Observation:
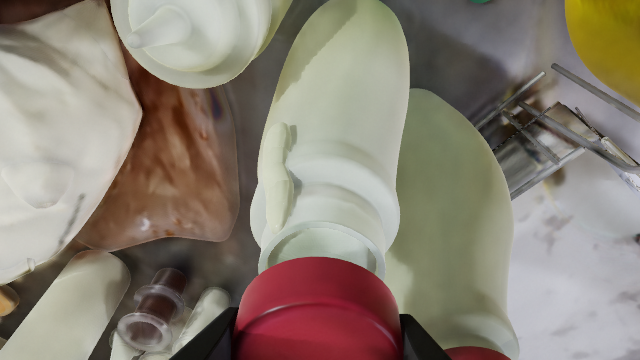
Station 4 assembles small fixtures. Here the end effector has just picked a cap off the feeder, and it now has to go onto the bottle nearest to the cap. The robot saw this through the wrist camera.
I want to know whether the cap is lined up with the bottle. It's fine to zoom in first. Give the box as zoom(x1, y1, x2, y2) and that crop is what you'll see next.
zoom(180, 100, 440, 360)
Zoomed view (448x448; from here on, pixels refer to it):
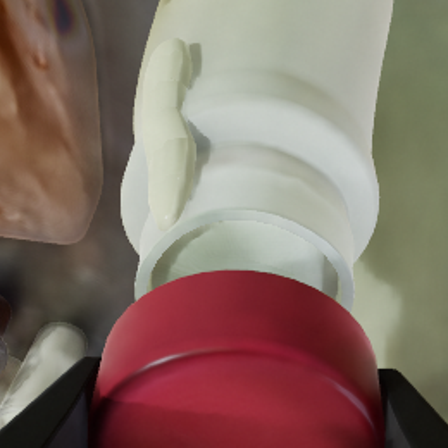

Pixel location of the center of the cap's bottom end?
(239, 376)

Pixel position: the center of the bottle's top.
(240, 297)

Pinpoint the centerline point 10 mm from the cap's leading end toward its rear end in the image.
(235, 436)

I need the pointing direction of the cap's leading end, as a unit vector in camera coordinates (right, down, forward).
[0.04, -0.49, 0.87]

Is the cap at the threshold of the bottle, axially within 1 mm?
No

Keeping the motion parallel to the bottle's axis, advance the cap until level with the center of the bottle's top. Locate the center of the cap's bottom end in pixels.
(242, 314)

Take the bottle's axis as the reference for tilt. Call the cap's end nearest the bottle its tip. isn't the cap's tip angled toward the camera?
no

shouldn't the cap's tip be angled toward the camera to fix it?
yes

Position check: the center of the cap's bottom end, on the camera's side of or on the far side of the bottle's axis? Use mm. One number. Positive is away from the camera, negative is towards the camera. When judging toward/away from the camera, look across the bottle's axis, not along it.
3.5

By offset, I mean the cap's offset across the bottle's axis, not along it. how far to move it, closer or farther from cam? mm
closer, 3.5 mm
